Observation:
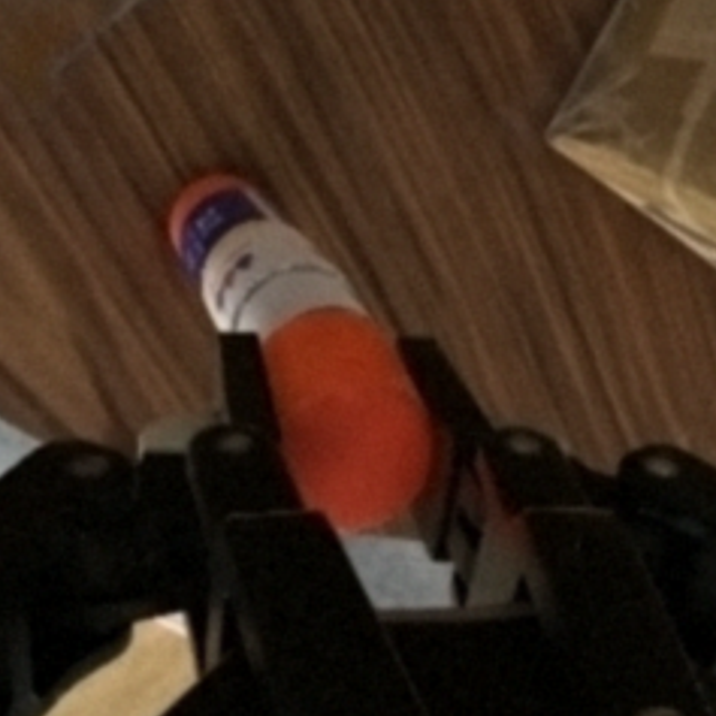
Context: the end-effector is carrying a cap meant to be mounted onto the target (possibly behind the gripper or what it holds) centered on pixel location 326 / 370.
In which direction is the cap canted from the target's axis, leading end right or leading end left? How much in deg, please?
right, 6 deg
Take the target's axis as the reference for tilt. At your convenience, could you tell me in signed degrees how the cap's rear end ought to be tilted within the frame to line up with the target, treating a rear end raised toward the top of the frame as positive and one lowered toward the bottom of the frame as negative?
+3°
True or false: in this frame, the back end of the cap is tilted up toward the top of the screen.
False
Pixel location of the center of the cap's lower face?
[323, 382]
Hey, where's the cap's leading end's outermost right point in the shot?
[399, 381]
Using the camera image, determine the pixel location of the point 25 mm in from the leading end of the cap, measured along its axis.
[351, 461]
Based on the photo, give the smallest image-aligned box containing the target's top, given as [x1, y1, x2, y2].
[260, 305, 390, 431]
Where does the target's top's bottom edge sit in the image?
[322, 431]
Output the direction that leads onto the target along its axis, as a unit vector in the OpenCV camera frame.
[-0.15, -0.36, 0.92]
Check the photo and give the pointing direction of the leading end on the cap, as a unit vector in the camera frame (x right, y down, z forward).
[-0.04, -0.42, 0.91]
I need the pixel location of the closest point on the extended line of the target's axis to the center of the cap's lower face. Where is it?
[333, 379]
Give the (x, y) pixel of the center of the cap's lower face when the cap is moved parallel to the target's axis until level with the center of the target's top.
[317, 373]
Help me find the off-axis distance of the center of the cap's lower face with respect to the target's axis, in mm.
1.7 mm
